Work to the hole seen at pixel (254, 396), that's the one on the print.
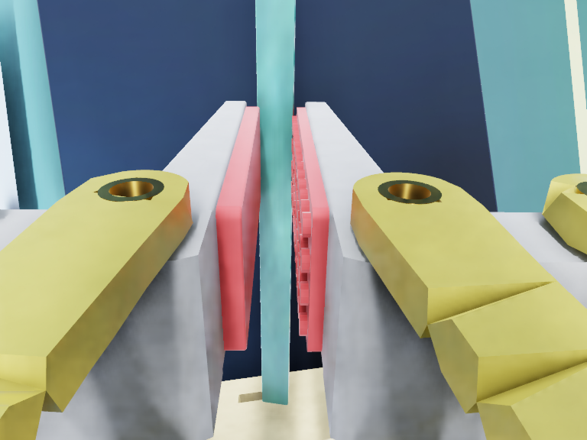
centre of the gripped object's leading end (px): (275,401)
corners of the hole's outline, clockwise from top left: (238,394), (269,390), (269,398), (237,403)
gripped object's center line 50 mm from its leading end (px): (275,261)
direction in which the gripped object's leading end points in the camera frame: [-0.02, 0.90, 0.44]
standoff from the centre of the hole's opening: 5.0 mm
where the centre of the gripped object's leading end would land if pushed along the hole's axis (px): (277,414)

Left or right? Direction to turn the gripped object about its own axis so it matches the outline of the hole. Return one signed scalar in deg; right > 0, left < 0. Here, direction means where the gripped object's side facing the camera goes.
12

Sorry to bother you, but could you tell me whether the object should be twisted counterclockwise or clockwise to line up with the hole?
Counterclockwise

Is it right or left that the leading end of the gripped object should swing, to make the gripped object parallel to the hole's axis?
right

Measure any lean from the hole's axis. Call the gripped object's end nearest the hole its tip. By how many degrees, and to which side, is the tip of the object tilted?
7° to the left

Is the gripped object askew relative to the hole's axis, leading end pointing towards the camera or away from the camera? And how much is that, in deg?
away, 8°

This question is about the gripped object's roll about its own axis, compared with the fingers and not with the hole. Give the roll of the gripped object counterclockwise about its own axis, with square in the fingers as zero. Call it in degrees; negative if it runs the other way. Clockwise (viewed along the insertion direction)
-11

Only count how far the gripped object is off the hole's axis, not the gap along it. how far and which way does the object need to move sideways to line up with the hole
6.3 mm left

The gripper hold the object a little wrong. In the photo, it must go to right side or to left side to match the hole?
Left side

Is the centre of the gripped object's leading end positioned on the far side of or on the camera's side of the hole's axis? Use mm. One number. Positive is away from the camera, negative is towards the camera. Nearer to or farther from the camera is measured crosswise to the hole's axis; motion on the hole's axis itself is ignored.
-10.8

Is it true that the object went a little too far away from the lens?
No
